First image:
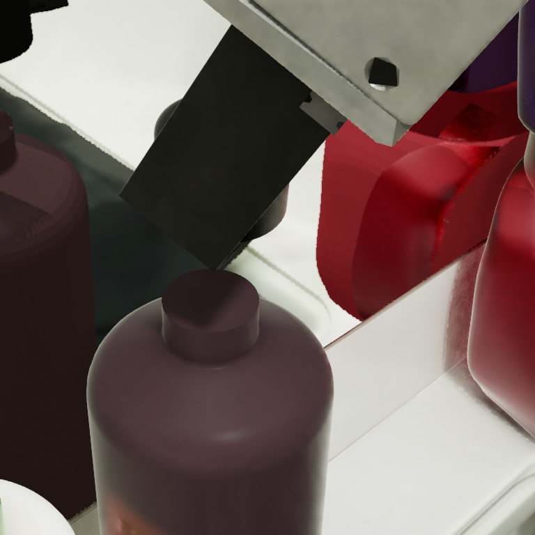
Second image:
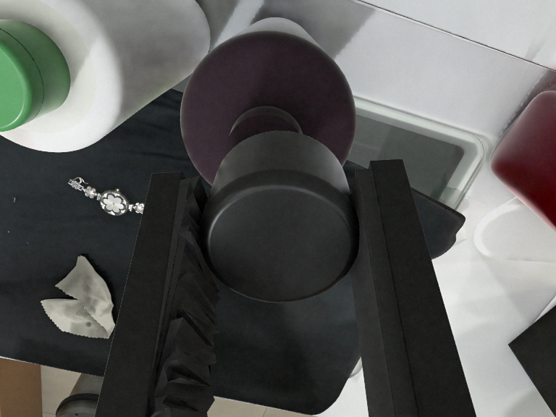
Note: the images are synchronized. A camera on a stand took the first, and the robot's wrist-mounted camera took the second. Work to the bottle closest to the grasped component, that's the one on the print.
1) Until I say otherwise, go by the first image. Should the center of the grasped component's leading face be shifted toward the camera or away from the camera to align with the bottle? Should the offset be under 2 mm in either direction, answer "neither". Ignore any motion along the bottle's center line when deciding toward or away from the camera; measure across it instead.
toward
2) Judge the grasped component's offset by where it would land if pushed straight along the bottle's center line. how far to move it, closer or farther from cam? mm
closer, 4.6 mm
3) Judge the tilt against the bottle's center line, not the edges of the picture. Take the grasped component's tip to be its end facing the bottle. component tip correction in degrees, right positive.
2.3
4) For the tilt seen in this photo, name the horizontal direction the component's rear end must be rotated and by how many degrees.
Left, 2.3°
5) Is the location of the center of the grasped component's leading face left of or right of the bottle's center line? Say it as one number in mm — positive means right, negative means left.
2.3
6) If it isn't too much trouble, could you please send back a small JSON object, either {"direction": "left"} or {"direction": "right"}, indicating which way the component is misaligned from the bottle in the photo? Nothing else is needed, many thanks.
{"direction": "right"}
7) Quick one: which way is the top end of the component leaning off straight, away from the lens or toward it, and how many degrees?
Toward the lens, 1.7°
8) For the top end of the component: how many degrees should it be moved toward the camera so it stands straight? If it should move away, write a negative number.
-1.7°
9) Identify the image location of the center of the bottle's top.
(210, 299)
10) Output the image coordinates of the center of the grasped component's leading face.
(220, 201)
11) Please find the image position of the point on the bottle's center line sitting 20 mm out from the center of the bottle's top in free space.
(210, 240)
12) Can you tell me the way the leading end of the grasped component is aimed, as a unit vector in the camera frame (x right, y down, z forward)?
[-0.08, 0.75, 0.65]
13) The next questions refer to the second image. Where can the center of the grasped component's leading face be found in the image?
(280, 193)
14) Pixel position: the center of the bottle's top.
(265, 154)
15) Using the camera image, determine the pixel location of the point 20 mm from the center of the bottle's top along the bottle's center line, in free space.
(262, 180)
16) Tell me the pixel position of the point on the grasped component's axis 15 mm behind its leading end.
(279, 226)
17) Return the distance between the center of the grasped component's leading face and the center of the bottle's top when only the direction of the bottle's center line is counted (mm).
28.8
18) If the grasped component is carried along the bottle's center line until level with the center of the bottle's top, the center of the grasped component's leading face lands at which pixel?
(281, 153)
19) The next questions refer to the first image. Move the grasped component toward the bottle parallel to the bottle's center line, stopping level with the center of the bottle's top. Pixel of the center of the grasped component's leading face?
(219, 288)
